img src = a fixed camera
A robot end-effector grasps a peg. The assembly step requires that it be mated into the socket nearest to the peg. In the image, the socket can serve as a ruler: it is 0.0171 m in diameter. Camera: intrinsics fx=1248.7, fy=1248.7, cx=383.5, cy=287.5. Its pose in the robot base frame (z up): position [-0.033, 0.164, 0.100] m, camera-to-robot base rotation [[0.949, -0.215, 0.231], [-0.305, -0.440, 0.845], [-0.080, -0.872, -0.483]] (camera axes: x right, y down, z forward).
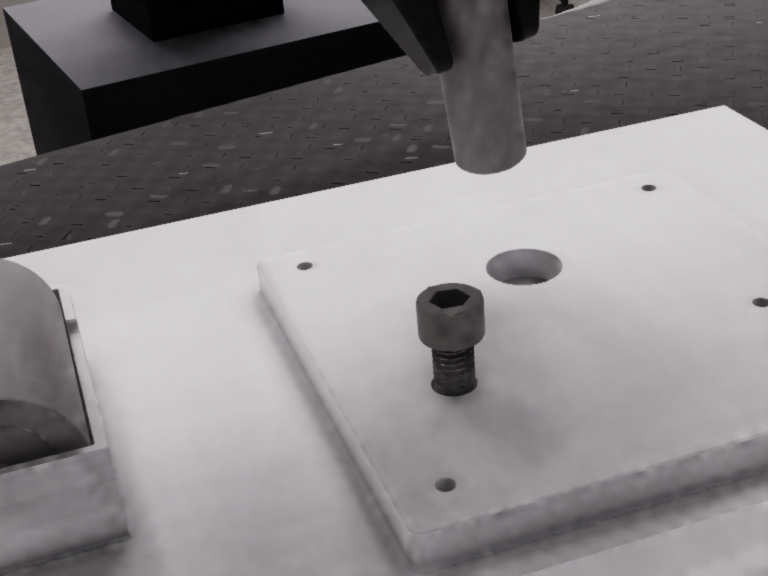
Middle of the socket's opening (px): (524, 266)
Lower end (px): (490, 155)
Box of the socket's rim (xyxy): [486, 248, 562, 284]
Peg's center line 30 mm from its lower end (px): (472, 34)
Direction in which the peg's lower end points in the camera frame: [0.18, 0.77, 0.61]
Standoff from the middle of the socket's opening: 25.3 mm
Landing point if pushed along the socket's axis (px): (494, 256)

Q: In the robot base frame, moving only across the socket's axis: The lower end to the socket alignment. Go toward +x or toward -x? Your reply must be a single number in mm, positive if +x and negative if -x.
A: 4.2

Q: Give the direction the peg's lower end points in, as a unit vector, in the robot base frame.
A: [0.14, 0.12, -0.98]

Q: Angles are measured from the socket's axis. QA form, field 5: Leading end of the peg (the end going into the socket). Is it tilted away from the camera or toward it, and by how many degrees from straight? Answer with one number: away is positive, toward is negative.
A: 9°

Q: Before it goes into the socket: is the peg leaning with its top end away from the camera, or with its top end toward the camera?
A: toward

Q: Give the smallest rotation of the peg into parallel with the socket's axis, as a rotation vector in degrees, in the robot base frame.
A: [-7, 8, 0]

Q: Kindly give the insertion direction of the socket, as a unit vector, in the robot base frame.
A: [0.00, 0.00, -1.00]

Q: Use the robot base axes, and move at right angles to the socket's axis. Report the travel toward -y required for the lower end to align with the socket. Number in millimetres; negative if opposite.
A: 7.4

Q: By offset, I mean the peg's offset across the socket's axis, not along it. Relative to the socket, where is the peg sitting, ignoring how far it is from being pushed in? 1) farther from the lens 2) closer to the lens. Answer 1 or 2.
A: 1

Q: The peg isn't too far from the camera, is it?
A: Yes, it is.
